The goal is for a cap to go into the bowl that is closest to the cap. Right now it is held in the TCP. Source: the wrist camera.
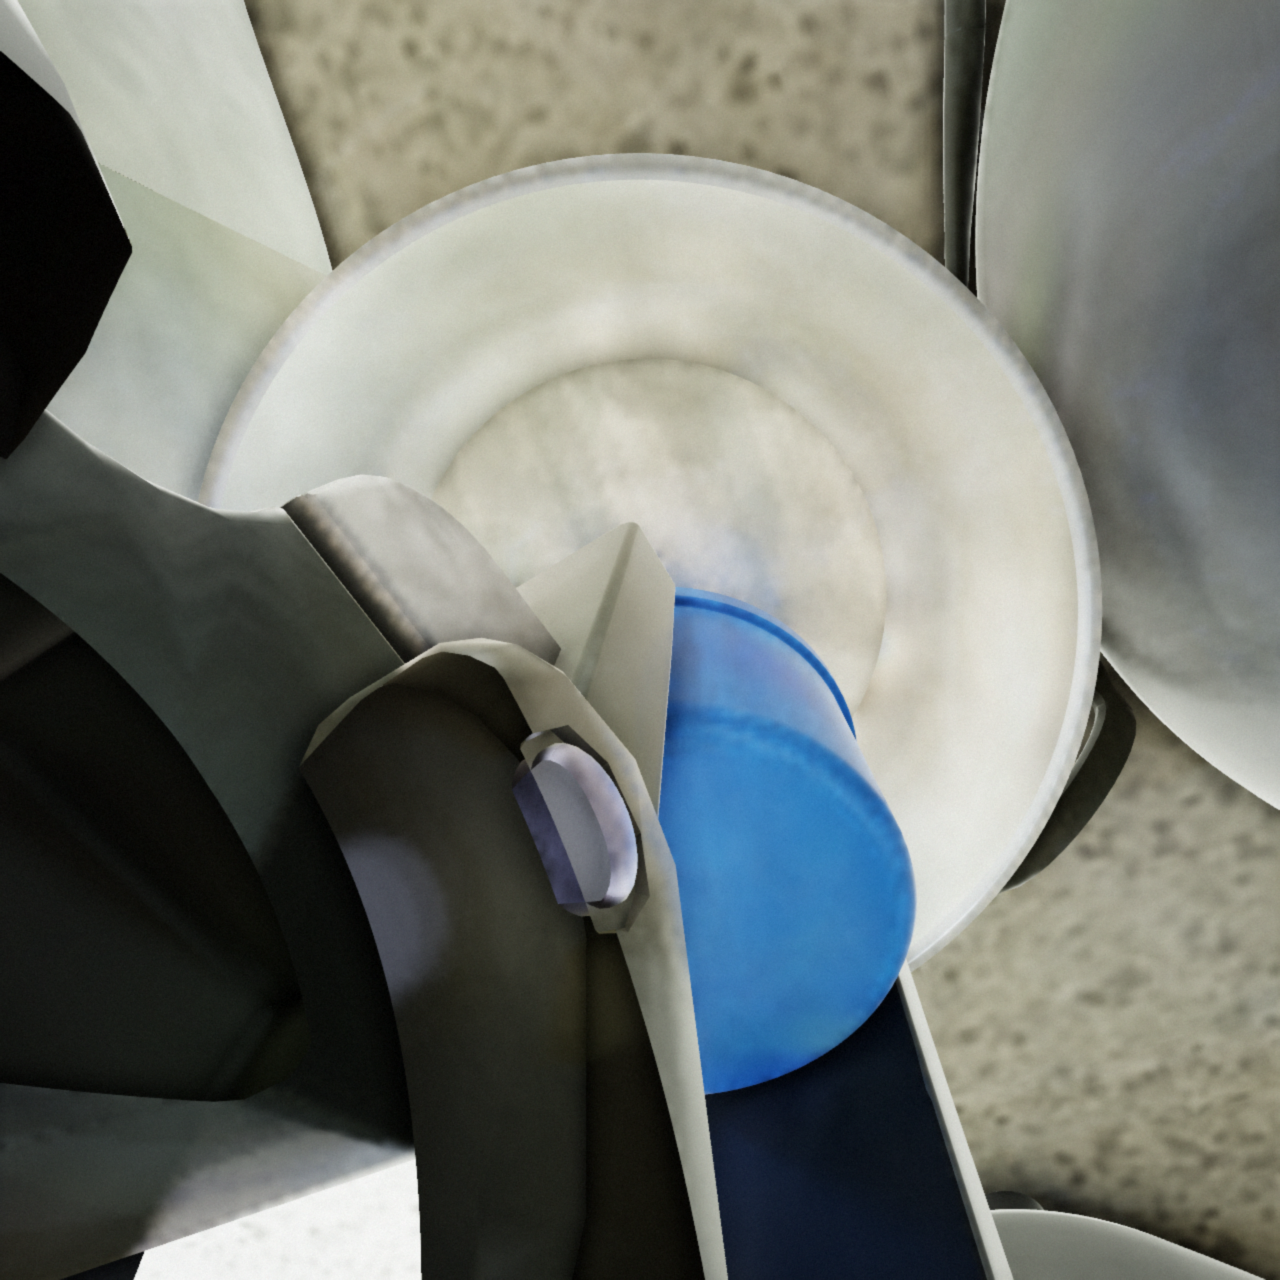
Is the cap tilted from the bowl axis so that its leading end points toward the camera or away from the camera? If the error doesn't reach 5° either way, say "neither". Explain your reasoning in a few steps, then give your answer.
Leading end at (663, 760)
10 mm back along its center line: (665, 812)
If it were straight, that would be at (661, 797)
The difference has a component of 15.4 px away from the camera
At about 9.31 px/mm, that's 15.4 / 9.31 = 1.7 mm
Its rear end leans asin(1.7 / 10) = 10° that way, so its leading end points toward the camera
Answer: Toward
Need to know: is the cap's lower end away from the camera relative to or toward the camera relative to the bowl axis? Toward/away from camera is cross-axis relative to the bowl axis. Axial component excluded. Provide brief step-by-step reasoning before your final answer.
Leading end at (663, 760), bowl at (628, 662)
Gap along the axis ≈ 7.8 mm
Pushed straight in, it lands at (664, 737)
Its miss has a component of 68.7 px away from the camera
Scale that way ≈ 7.78 px/mm
Offset = 68.7 / 7.78 = 8.8 mm
Answer: Away
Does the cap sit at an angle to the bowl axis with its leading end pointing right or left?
Left
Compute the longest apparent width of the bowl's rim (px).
889 px
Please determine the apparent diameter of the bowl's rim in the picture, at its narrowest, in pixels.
865 px
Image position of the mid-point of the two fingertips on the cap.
(687, 789)
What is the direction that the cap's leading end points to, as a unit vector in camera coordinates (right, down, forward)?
[0.01, -0.36, 0.93]
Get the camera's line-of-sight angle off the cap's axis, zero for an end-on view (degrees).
31°
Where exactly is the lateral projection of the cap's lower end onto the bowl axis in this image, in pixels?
(623, 677)
